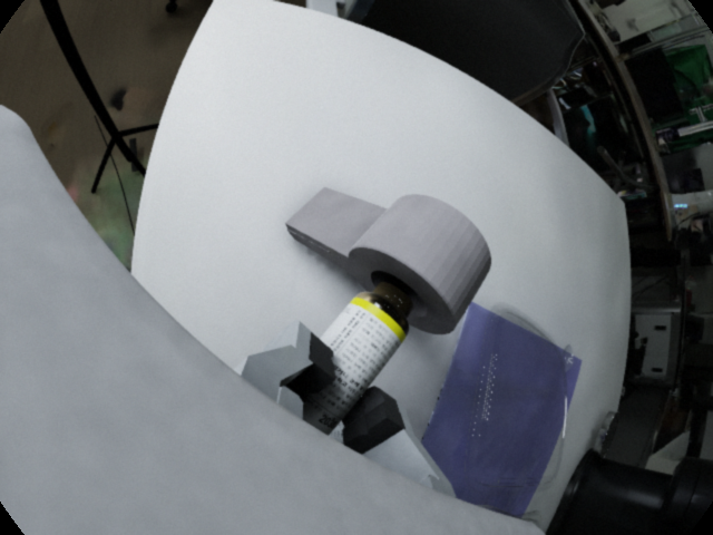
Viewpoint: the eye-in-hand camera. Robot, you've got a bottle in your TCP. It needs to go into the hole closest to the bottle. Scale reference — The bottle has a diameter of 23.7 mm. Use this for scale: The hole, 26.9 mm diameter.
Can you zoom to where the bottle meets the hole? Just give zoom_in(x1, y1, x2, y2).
zoom_in(230, 270, 470, 510)
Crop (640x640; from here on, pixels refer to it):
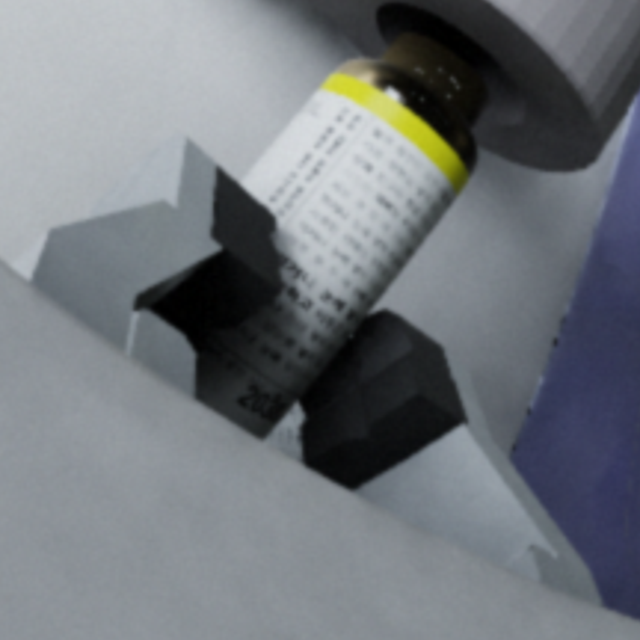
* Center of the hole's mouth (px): (448, 66)
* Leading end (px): (443, 71)
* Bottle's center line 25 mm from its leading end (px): (332, 212)
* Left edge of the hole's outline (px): (376, 10)
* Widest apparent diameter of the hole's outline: 182 px
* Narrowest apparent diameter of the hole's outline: 65 px
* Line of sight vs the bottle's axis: 70°
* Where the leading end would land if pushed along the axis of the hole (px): (455, 55)
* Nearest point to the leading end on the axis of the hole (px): (436, 81)
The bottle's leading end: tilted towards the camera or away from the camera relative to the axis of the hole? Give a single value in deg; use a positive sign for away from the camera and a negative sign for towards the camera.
-1
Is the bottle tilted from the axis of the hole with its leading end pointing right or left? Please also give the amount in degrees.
0°
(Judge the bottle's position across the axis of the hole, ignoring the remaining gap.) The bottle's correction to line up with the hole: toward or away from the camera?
Away
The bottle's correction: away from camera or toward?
Away from the camera.
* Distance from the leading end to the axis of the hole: 5.1 mm
